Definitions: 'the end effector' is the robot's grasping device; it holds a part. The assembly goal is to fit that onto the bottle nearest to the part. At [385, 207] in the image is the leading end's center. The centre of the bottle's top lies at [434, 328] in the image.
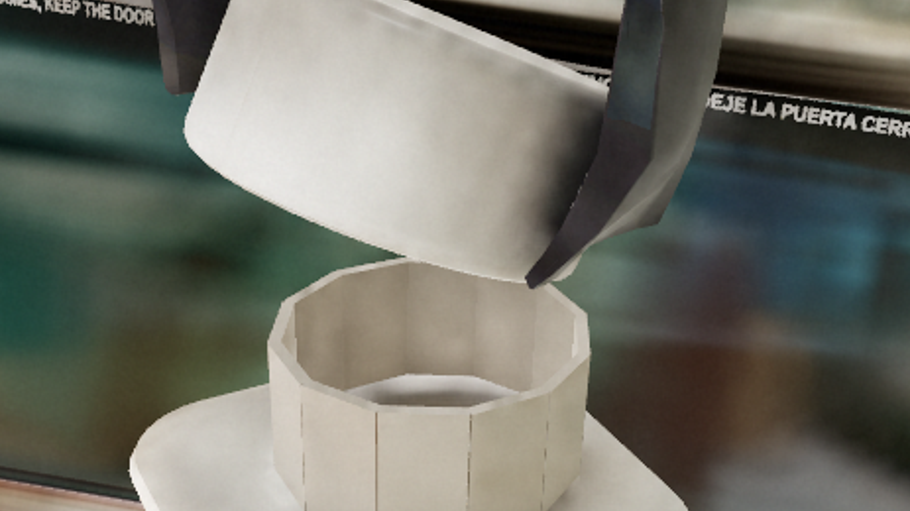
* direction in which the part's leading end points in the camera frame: [-0.38, 0.91, 0.16]
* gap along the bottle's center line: 17 mm
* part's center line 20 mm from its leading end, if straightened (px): [385, 22]
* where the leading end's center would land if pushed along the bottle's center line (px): [386, 345]

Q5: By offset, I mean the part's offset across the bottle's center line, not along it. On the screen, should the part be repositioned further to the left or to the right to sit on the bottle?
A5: It should be repositioned further to the right.

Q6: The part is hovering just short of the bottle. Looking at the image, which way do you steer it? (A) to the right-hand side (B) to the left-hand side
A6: A

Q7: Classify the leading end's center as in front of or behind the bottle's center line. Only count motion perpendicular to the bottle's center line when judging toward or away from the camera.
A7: in front

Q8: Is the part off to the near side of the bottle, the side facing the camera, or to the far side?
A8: near

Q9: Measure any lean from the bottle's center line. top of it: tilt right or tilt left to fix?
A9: left

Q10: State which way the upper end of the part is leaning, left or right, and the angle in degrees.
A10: Right, 19 degrees

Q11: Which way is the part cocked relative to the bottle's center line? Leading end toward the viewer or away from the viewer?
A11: toward
